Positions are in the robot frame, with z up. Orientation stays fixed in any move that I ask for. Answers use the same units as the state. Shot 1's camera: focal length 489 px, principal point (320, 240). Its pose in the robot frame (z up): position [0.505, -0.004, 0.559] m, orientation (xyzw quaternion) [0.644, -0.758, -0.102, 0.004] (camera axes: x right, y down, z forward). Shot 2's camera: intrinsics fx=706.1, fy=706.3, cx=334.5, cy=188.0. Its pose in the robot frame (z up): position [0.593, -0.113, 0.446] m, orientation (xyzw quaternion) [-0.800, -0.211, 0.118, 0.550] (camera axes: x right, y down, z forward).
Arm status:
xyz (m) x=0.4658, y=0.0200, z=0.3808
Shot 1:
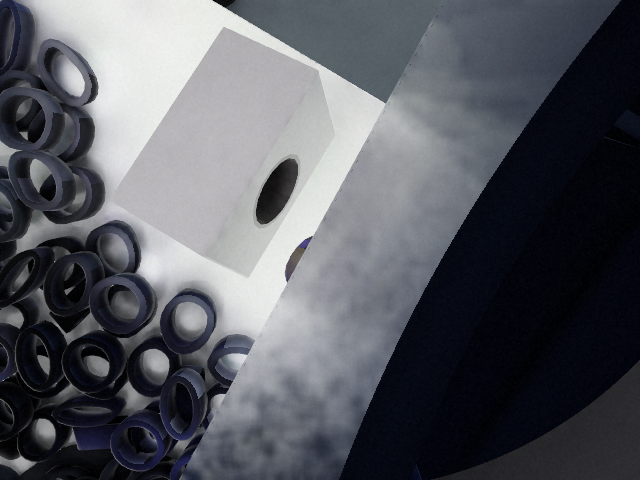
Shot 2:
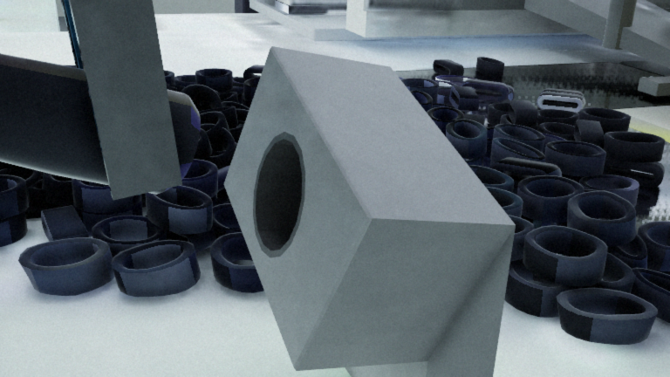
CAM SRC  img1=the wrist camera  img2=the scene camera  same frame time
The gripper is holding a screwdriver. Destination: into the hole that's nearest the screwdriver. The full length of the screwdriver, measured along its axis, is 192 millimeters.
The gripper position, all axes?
x=0.4658, y=0.0200, z=0.3808

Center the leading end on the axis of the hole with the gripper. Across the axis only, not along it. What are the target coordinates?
x=0.4783, y=0.0093, z=0.3742

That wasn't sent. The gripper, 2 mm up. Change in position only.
x=0.0000, y=0.0000, z=0.0020
